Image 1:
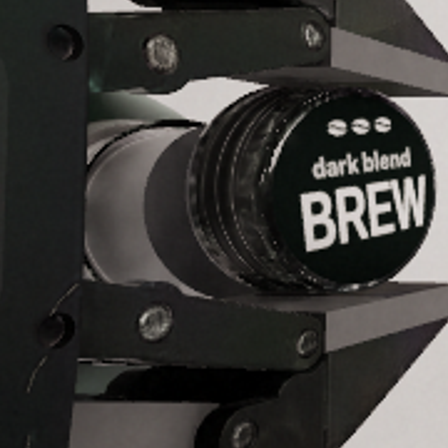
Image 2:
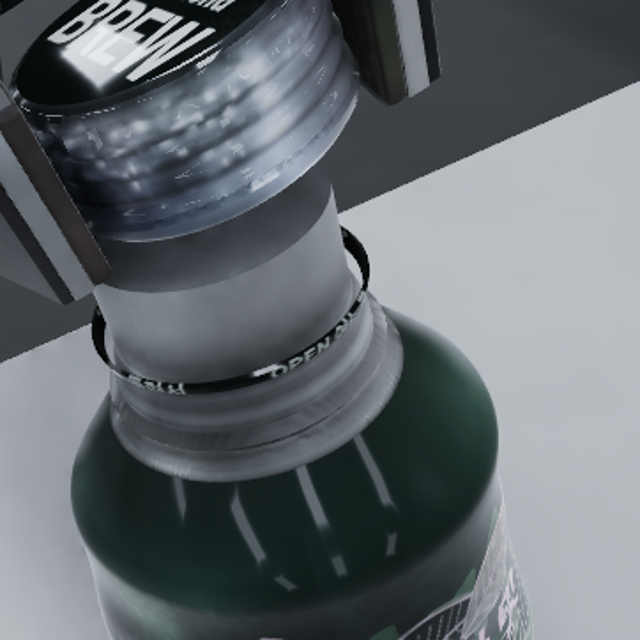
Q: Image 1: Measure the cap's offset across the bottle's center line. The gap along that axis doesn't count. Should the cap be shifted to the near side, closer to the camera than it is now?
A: Yes
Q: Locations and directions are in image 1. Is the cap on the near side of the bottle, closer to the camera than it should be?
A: No
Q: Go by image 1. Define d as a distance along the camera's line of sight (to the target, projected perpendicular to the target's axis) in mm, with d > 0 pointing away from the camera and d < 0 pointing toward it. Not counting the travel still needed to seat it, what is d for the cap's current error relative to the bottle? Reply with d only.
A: 2.5
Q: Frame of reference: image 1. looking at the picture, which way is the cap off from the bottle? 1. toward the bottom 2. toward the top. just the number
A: 2
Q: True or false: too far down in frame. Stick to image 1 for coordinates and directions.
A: False
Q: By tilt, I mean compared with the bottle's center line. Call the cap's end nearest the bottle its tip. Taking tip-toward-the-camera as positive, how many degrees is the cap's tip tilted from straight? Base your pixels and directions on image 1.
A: -2 degrees
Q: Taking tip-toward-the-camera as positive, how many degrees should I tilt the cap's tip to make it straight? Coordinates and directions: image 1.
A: 2 degrees
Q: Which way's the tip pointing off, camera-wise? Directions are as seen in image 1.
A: Away from the camera.
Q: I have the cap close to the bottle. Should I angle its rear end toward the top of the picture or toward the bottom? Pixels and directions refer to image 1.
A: Top
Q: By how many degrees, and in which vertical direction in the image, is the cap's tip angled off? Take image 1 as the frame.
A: 8° up
